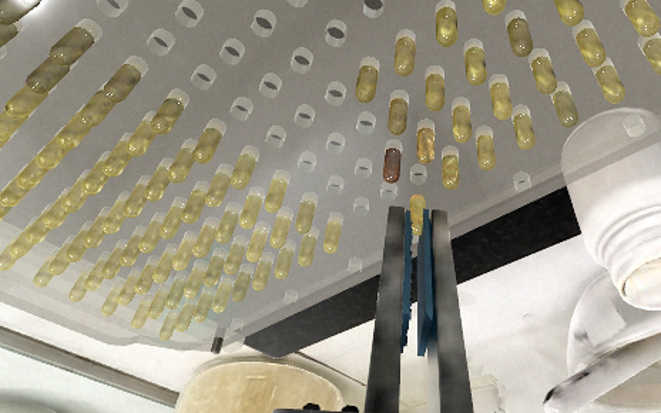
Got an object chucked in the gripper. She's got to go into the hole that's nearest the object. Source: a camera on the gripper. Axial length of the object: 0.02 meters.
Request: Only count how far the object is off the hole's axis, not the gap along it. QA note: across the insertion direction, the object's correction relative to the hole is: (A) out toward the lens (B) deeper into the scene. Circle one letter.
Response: A

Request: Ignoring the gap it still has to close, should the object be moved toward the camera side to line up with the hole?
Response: Yes

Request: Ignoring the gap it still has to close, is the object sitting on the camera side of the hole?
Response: No
